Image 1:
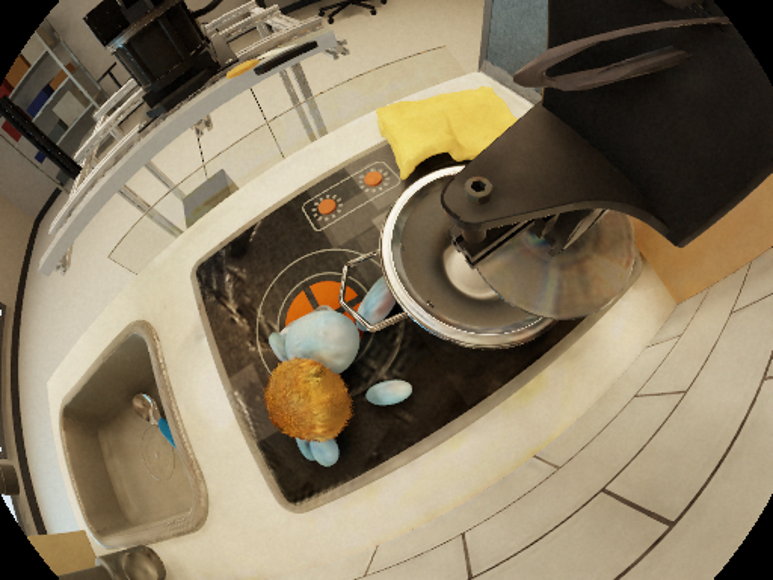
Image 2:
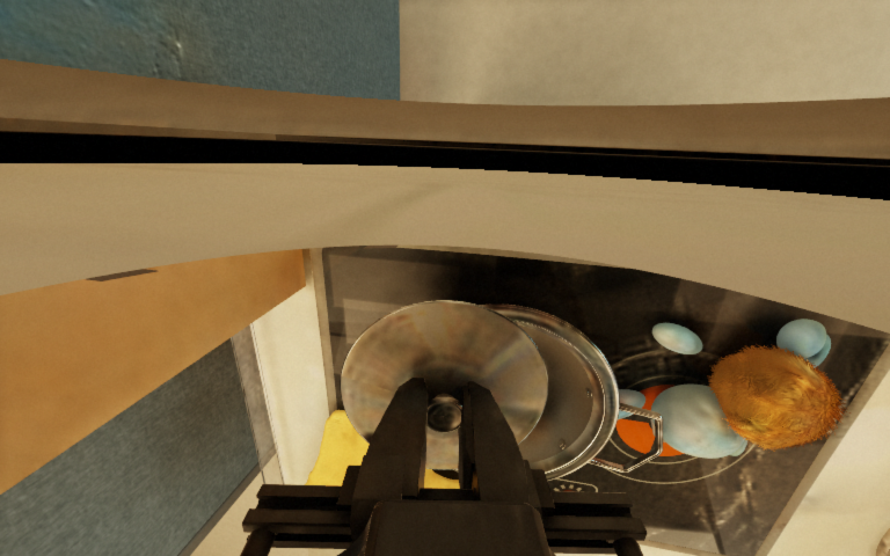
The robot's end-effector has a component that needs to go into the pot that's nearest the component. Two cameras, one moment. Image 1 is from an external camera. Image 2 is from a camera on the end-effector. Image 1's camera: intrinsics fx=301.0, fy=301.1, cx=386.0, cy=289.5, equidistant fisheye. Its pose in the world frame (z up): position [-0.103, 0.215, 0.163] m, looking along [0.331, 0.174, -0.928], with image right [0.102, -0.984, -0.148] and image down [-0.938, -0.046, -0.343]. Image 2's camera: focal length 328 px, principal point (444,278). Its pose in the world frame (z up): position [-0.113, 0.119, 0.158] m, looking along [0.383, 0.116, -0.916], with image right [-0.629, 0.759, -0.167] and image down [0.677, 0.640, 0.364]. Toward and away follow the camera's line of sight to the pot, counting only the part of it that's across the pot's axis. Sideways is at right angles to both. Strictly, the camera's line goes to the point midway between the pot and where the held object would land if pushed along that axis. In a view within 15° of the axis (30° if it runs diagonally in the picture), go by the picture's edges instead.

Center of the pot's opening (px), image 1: (485,241)
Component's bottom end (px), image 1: (554,226)
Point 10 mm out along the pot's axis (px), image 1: (488,230)
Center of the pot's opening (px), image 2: (499,405)
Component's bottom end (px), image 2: (444,393)
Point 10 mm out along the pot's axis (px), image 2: (498,421)
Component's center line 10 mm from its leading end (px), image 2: (444,412)
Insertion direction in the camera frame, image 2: [0.17, -0.36, 0.92]
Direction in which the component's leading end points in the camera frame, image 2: [0.00, -0.36, 0.93]
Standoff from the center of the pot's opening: 1.83 cm
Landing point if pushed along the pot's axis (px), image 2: (451,366)
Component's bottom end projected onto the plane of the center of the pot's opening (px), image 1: (542,245)

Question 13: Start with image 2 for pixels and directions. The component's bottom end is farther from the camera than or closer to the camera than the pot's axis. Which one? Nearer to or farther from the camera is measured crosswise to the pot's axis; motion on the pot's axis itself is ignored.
Closer

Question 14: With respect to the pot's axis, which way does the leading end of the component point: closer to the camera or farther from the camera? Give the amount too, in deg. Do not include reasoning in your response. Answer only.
Farther, 1°

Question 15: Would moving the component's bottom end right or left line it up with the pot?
Right

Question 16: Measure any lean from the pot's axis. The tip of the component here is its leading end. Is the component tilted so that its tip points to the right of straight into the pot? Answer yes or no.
no

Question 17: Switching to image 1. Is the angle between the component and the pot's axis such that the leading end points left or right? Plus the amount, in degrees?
Right, 3°

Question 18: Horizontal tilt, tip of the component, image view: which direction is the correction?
Left
